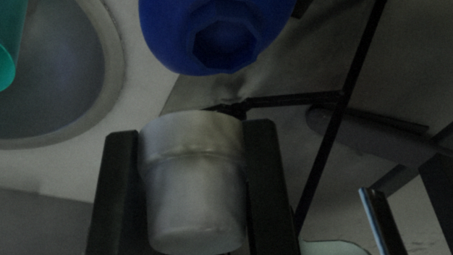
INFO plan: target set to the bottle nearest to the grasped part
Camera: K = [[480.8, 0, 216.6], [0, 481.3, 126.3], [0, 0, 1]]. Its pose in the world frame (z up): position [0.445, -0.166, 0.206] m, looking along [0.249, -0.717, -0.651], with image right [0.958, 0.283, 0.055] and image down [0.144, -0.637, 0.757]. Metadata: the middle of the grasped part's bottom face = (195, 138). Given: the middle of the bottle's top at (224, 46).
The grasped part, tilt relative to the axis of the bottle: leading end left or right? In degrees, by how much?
right, 1.1°
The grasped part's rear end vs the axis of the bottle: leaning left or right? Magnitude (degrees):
left, 1.1°
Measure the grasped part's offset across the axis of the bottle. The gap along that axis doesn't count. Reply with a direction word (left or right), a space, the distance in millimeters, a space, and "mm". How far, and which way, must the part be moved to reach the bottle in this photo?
right 8.3 mm
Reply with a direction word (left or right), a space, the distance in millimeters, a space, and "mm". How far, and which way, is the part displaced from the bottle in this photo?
left 8.3 mm
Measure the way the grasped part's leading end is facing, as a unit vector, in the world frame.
[-0.05, 0.20, -0.98]
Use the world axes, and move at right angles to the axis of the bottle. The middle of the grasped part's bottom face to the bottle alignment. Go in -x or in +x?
+x
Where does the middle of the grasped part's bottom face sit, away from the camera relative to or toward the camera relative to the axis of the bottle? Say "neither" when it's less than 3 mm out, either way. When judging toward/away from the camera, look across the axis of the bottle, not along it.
neither
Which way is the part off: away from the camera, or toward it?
away
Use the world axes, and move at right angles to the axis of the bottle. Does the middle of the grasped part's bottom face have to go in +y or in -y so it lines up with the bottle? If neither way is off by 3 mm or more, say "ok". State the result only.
+y
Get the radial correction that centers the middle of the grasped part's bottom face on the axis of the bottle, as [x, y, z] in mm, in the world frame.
[7.2, 4.7, 0.0]
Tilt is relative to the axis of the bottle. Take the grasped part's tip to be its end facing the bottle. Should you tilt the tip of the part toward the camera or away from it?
away
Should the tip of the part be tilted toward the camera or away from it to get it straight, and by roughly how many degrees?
Away from the camera, 11.7°
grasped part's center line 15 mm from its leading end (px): (196, 203)
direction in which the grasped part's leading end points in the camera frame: [-0.04, -0.87, 0.48]
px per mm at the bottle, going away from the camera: 3.1
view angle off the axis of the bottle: 40.0°
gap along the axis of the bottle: 27.4 mm
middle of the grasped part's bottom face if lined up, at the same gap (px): (232, 129)
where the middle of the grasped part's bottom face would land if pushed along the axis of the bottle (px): (192, 55)
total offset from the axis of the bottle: 8.6 mm
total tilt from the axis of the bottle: 11.8°
